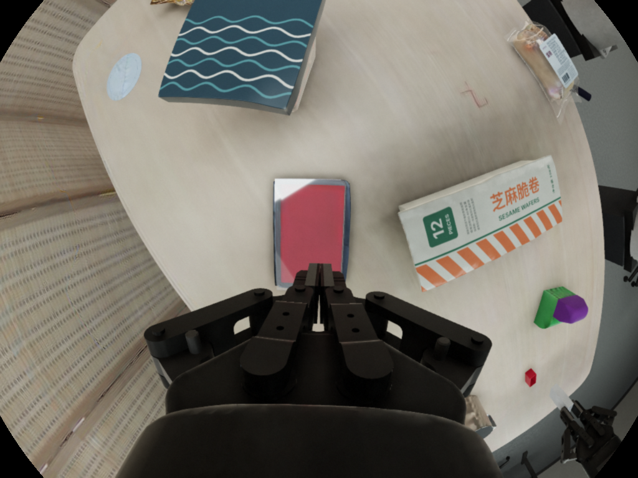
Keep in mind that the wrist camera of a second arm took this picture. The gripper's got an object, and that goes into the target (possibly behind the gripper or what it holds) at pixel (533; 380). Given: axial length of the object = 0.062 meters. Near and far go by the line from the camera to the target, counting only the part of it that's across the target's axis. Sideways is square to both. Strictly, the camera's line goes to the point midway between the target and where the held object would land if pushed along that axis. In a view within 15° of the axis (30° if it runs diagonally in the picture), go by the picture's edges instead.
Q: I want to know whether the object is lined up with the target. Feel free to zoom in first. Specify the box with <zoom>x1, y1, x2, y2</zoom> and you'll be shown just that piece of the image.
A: <zoom>480, 320, 580, 420</zoom>
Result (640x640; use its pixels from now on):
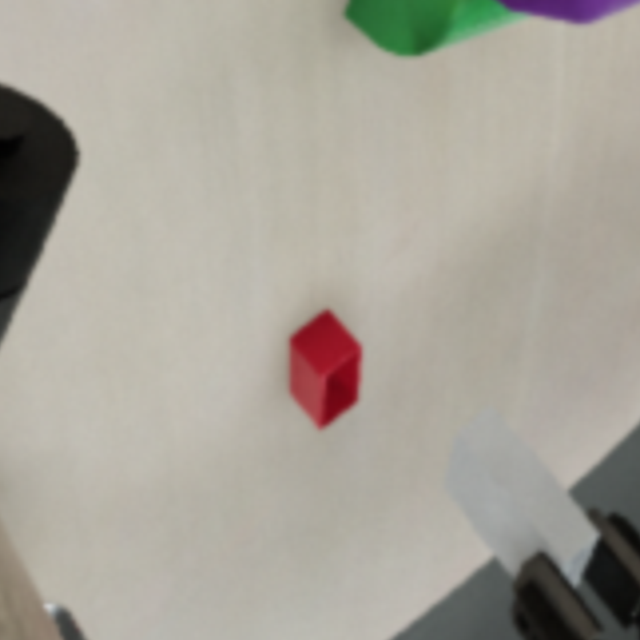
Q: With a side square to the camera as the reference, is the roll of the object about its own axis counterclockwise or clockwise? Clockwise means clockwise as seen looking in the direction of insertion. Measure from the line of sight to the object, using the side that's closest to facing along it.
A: Clockwise
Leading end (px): (466, 447)
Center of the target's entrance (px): (341, 389)
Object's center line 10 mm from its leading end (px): (483, 467)
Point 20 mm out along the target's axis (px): (372, 426)
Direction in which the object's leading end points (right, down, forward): [0.03, -0.25, 0.97]
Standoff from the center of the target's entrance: 53.0 mm
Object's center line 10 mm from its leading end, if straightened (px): (483, 466)
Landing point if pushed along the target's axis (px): (379, 347)
